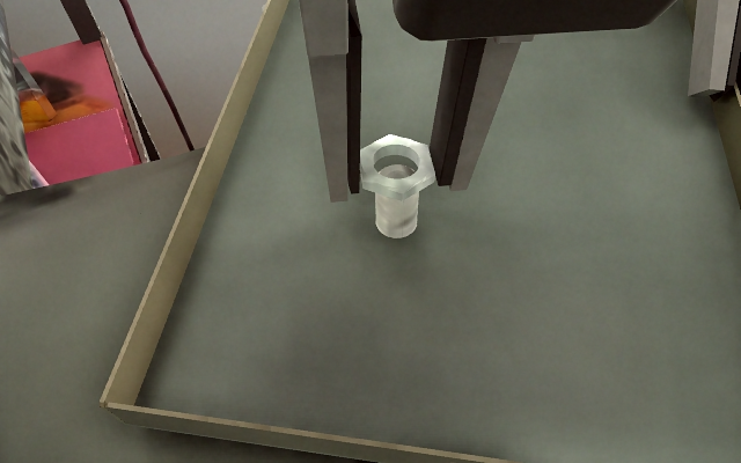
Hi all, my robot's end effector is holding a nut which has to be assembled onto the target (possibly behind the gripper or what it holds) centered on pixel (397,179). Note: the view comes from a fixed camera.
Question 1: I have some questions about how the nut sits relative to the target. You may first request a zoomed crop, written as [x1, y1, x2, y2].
[340, 120, 470, 250]
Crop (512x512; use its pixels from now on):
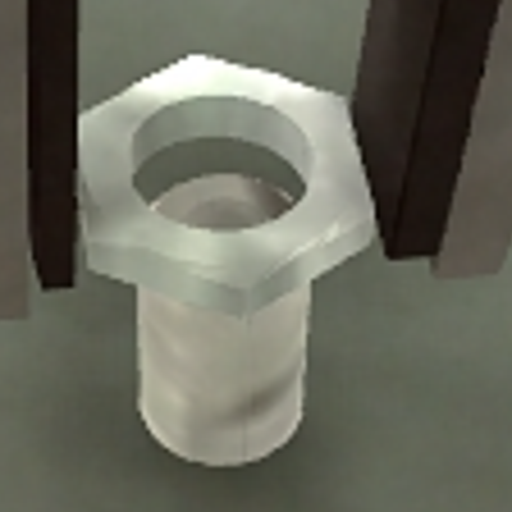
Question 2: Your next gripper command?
Shift the nut 0.5 mm right and 0.9 mm closer to the camera. Then push it straight on.
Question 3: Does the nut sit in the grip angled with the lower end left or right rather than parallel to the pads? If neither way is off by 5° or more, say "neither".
neither
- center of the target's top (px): (225, 233)
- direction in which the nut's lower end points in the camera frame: [-0.01, 0.60, 0.80]
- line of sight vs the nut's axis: 43.1°
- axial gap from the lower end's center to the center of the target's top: 1.9 mm
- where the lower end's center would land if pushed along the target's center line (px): (217, 222)
